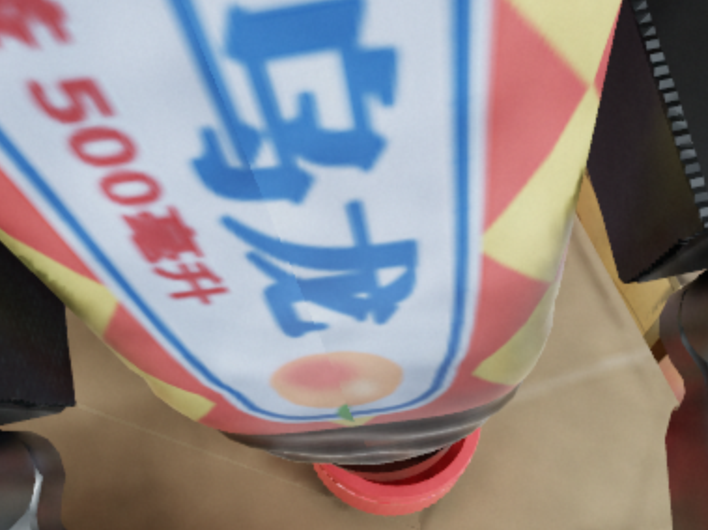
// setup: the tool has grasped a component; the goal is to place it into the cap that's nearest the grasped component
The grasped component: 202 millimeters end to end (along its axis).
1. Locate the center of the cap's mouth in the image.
[392, 410]
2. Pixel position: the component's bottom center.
[384, 403]
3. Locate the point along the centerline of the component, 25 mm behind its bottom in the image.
[371, 357]
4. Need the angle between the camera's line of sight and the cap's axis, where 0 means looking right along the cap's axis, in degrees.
23
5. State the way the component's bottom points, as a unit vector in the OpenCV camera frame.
[0.16, 0.50, 0.85]
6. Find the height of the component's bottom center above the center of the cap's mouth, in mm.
5
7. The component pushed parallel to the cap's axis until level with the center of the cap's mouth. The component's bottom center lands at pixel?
[383, 412]
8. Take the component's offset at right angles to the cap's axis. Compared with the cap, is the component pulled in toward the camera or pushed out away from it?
Pulled in
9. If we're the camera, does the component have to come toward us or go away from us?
away from us
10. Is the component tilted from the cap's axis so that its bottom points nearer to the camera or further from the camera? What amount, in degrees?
4° further
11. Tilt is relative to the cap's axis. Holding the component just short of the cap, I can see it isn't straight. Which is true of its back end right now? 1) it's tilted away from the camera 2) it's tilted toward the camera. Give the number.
2
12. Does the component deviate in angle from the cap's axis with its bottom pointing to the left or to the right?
right
